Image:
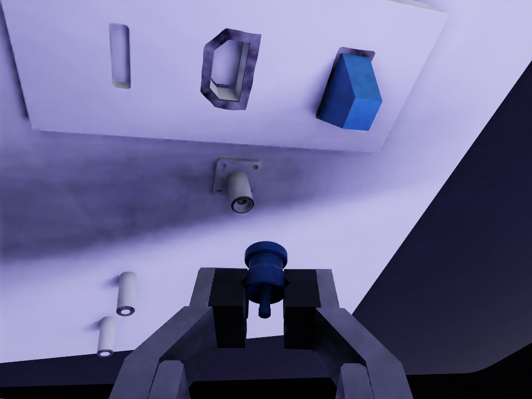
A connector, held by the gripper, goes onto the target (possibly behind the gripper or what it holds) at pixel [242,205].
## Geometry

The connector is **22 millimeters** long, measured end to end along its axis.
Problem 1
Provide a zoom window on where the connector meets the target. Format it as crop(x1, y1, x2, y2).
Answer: crop(170, 130, 370, 330)
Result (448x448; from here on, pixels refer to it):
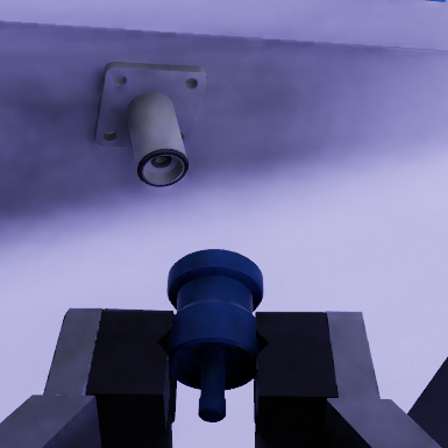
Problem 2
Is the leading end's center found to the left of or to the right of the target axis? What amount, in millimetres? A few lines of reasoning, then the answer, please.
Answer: Leading end at (215,277), target at (163,169)
Gap along the axis ≈ 21.5 mm
Pushed straight on, it lands at (188,174)
Its miss has a component of 23.4 px to the right
Scale that way ≈ 6.16 px/mm
Offset = 23.4 / 6.16 = 3.8 mm
So: right, 3.8 mm
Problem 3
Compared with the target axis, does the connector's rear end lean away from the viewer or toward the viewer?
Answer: toward
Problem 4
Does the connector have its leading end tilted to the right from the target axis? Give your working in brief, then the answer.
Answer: Leading end at (215,277)
20 mm back along its center line: (212,403)
If it were straight, that would be at (247,401)
The difference has a component of 34.9 px to the left
At about 7.89 px/mm, that's 34.9 / 7.89 = 4.4 mm
Its rear end leans asin(4.4 / 20) = 13° that way, so its leading end points to the right
So: yes
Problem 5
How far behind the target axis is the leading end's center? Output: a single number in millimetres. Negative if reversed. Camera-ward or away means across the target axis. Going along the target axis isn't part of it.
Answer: +2.3
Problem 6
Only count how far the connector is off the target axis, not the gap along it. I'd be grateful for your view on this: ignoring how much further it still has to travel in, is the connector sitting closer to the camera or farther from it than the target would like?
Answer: farther
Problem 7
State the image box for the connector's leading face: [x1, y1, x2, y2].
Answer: [168, 247, 263, 305]
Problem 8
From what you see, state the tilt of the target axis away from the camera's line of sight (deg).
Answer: 45°
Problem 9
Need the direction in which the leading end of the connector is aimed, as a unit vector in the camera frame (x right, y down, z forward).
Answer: [0.02, -0.69, 0.72]
